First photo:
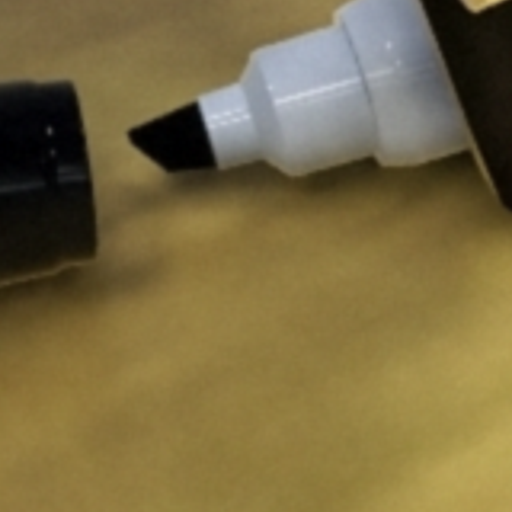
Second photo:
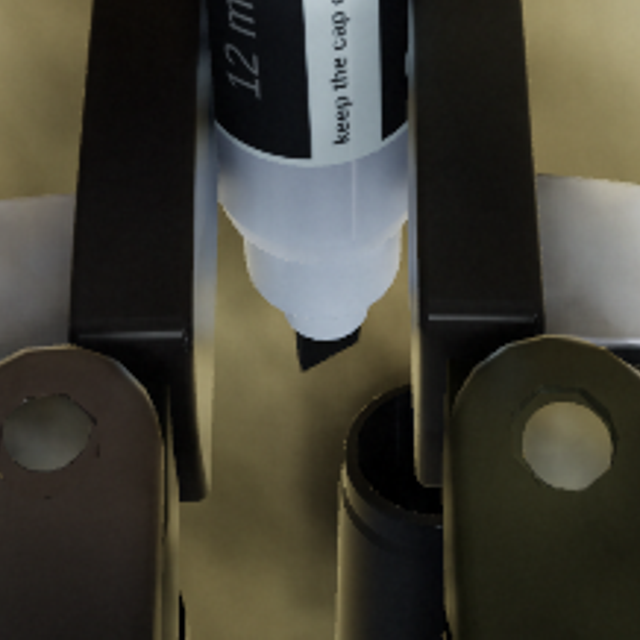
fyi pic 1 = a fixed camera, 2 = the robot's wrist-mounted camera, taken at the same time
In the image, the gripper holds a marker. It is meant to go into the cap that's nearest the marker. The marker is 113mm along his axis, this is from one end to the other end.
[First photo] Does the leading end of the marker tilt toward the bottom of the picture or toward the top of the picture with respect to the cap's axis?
down
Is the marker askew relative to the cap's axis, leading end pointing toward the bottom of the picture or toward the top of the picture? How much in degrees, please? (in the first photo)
down, 9°
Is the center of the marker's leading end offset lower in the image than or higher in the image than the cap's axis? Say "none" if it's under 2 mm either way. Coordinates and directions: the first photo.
none
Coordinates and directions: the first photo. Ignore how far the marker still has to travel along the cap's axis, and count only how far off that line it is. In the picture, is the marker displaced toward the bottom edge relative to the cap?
No
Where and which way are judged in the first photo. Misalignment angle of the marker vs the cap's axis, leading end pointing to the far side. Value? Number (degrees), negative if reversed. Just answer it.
7
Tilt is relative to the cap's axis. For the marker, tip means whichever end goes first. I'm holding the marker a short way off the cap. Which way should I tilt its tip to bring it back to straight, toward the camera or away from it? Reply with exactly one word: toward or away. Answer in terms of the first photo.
toward
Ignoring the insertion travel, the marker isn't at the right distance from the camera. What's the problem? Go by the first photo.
It's too far from the camera.
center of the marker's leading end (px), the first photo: (131, 148)
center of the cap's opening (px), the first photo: (85, 169)
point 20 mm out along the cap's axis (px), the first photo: (324, 135)
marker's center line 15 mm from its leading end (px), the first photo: (294, 100)
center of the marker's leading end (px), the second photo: (317, 360)
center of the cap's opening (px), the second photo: (438, 448)
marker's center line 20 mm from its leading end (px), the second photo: (308, 192)
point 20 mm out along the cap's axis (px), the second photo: (430, 242)
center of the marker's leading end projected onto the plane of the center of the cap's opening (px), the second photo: (320, 406)
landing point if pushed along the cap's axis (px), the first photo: (76, 156)
